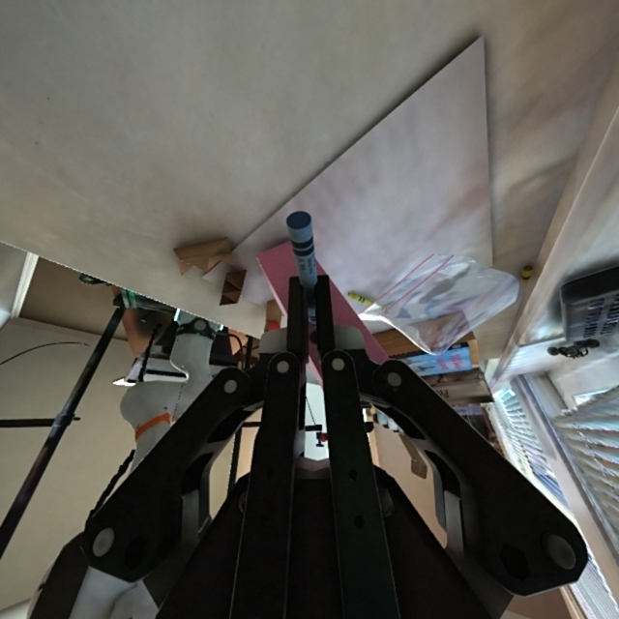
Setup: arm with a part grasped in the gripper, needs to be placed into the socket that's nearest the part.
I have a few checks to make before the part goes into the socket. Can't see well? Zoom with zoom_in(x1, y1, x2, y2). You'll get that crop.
zoom_in(280, 290, 380, 390)
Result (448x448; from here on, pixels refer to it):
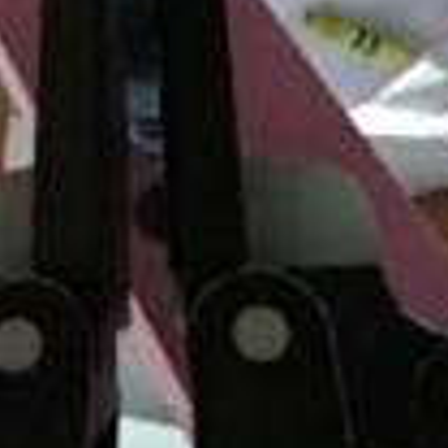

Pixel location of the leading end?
(162, 160)

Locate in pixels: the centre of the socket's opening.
(167, 211)

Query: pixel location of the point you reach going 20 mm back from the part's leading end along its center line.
(154, 108)

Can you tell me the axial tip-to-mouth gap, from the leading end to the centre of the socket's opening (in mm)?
3.7 mm

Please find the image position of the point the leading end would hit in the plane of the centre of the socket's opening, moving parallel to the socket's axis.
(163, 170)

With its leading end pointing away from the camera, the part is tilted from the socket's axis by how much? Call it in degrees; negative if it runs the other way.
3.3

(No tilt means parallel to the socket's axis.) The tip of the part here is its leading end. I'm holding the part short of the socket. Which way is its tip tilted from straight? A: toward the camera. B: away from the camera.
B

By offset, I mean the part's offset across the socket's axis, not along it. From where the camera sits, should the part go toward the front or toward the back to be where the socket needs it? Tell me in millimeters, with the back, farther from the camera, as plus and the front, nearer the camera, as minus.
-7.2 mm

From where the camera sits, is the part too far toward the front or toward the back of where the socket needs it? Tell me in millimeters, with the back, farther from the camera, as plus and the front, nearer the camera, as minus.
+7.2 mm

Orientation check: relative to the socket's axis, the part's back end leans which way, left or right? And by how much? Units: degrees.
left, 0.9°

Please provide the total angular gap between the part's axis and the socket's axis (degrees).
3.4°
